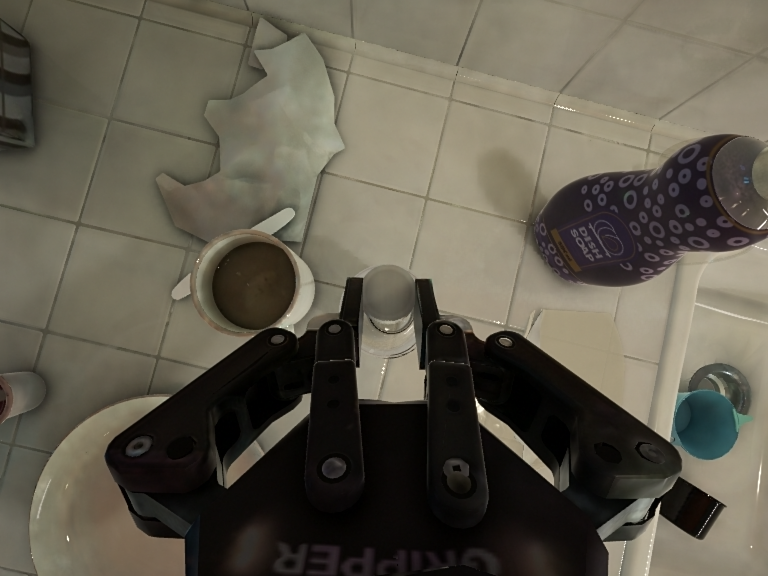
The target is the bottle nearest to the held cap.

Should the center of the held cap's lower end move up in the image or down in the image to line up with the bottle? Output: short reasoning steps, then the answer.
Leading end at (387, 296), bottle at (391, 310)
Gap along the axis ≈ 27.7 mm
Pushed straight on, it lands at (384, 298)
Its miss has a component of 11.8 px up in the image
Scale that way ≈ 1.88 px/mm
Offset = 11.8 / 1.88 = 6.3 mm
Answer: Down
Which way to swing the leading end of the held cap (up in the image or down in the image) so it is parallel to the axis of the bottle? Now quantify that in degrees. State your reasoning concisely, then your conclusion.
Leading end at (387, 296)
10 mm back along its center line: (388, 293)
If it were straight, that would be at (388, 295)
The difference has a component of 2.4 px up in the image
At about 2.28 px/mm, that's 2.4 / 2.28 = 1.1 mm
Its back end leans asin(1.1 / 10) = 6° that way, so its leading end points down in the image
Answer: Up, 6°
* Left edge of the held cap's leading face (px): (359, 296)
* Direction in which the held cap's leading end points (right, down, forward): [-0.03, 0.17, 0.99]
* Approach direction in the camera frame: [-0.05, 0.06, 1.00]
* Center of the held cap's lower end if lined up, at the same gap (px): (395, 310)
